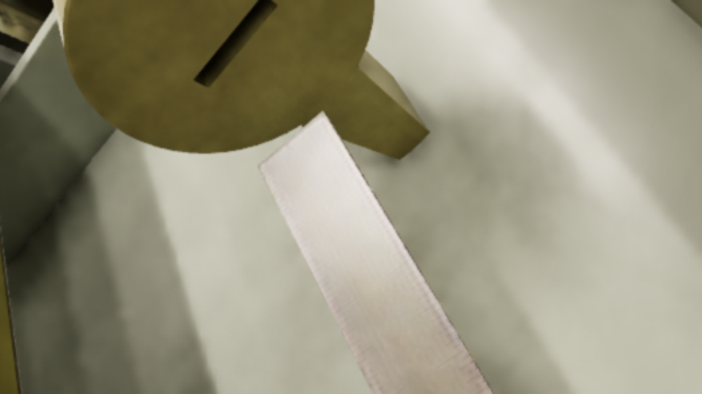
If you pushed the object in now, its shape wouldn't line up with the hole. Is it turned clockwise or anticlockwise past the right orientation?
It's turned clockwise past it.
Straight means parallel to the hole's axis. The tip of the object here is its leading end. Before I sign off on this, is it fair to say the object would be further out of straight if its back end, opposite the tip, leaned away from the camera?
Yes
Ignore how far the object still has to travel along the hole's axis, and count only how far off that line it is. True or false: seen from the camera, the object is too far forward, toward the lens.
False
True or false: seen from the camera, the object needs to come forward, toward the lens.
True
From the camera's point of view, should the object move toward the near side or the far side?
Toward the near side.
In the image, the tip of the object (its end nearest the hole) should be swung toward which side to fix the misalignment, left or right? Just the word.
right
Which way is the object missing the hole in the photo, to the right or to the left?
It's missing it to the right.
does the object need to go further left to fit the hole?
yes
